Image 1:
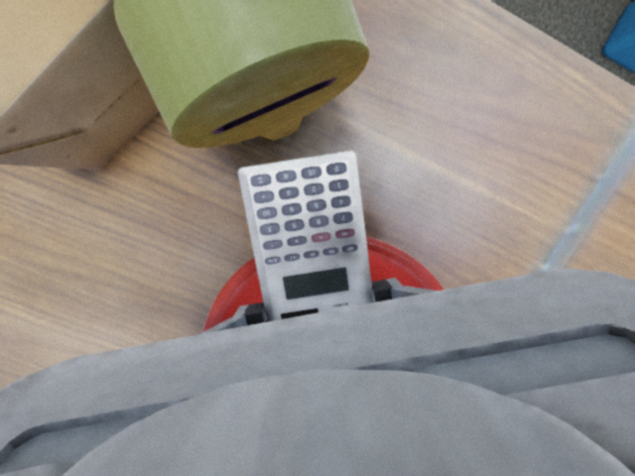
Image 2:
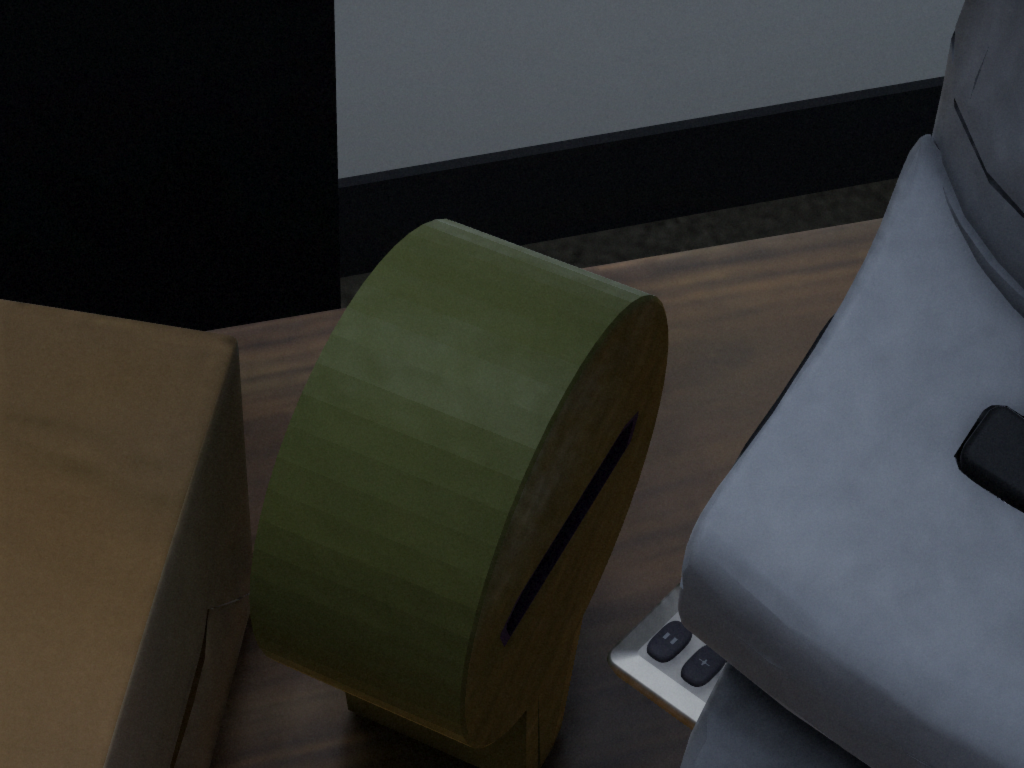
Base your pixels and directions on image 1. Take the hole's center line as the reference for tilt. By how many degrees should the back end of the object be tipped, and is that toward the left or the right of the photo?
14°, toward the right.
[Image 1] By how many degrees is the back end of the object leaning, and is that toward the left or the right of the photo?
14°, toward the left.
